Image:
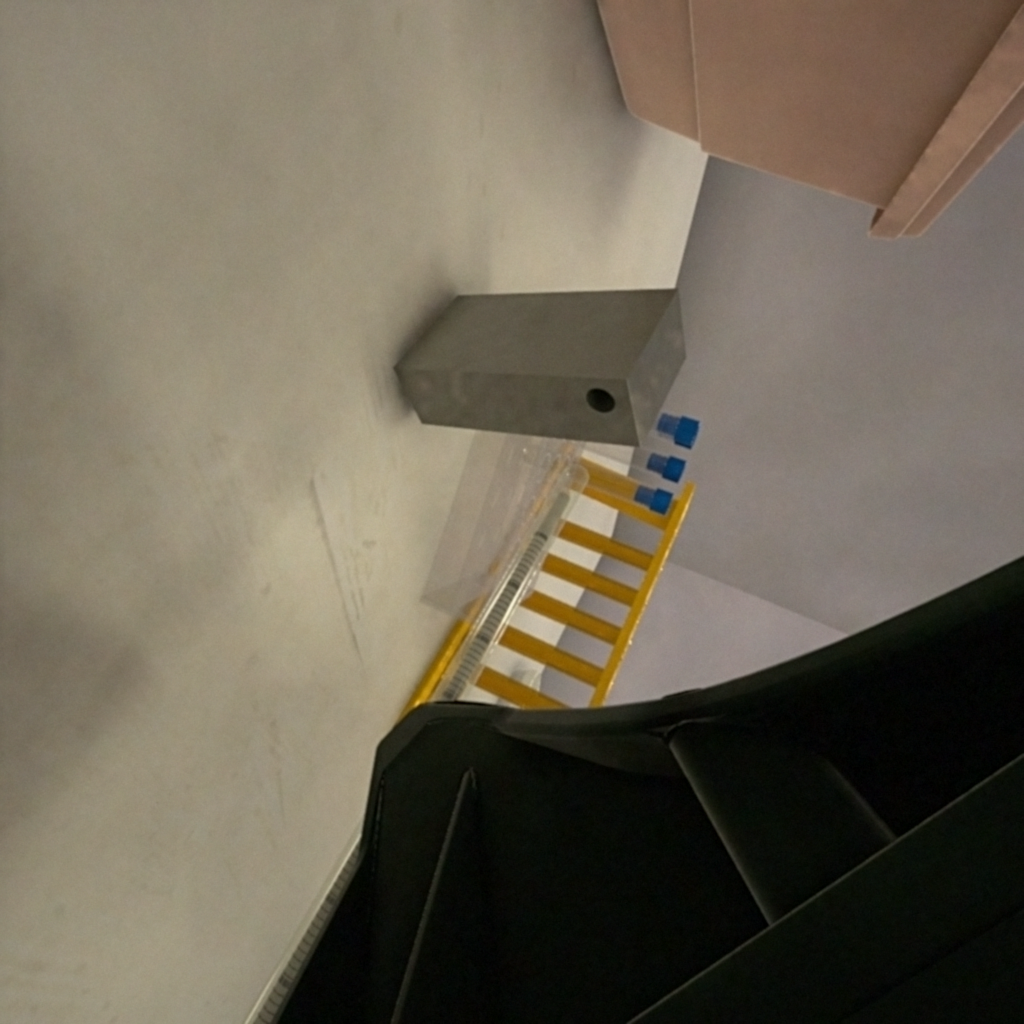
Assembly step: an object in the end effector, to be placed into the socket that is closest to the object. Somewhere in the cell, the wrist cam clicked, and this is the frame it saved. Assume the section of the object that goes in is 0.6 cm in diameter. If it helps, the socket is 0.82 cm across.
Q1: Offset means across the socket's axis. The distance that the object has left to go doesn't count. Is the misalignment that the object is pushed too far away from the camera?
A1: No

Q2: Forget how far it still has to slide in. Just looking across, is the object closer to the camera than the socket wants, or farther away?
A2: closer

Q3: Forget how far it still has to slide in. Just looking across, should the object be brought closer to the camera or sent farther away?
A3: farther away

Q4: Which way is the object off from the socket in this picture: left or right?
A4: right

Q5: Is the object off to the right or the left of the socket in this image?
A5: The right

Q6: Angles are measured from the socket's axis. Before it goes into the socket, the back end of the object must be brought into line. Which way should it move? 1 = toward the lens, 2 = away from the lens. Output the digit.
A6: 1

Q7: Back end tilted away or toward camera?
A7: away
